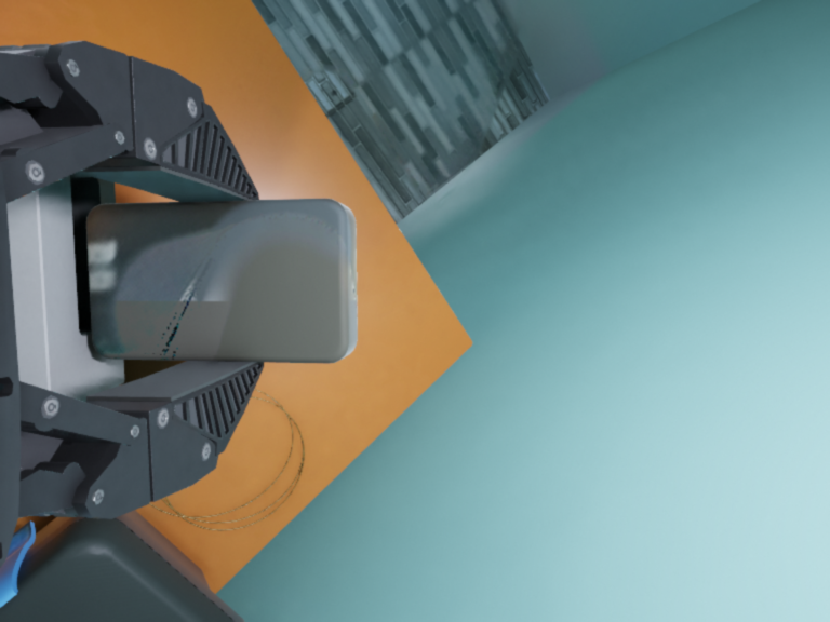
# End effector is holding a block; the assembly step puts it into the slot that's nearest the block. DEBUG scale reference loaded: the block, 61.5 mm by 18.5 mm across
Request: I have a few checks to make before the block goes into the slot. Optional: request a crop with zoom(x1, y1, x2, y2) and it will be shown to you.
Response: zoom(0, 80, 490, 570)
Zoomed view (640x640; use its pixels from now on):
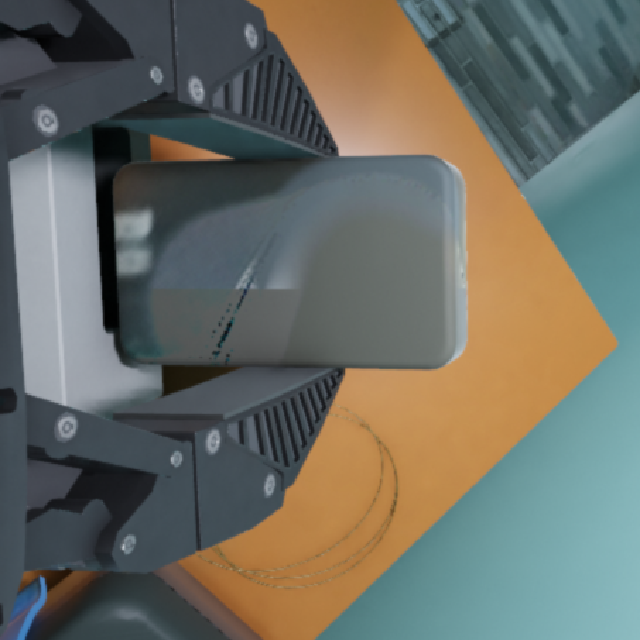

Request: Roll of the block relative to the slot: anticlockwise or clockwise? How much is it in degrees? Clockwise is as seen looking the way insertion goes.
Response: anticlockwise, 0.1 degrees

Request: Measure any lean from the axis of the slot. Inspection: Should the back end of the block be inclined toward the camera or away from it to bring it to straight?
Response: The back end should be inclined 15.5° away from the camera.

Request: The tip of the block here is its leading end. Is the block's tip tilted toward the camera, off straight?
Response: No.

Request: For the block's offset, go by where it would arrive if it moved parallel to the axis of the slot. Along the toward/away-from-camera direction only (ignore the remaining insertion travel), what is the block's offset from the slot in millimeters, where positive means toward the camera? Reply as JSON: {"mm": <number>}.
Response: {"mm": 2.0}

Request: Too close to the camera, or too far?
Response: Too close.

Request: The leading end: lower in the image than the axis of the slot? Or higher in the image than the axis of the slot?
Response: lower

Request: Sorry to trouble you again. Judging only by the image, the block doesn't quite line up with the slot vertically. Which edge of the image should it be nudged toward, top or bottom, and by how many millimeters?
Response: Top, 11.4 mm

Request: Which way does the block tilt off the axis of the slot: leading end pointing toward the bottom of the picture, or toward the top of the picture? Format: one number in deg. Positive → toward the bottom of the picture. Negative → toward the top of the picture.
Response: 0.0
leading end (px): (135, 264)
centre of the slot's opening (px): (117, 227)
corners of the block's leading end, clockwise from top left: (107, 172), (151, 179), (159, 346), (117, 354)
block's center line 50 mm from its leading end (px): (284, 263)
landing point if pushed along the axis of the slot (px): (116, 264)
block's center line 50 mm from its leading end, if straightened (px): (301, 262)
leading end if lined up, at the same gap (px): (135, 227)
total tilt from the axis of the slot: 15.5 degrees
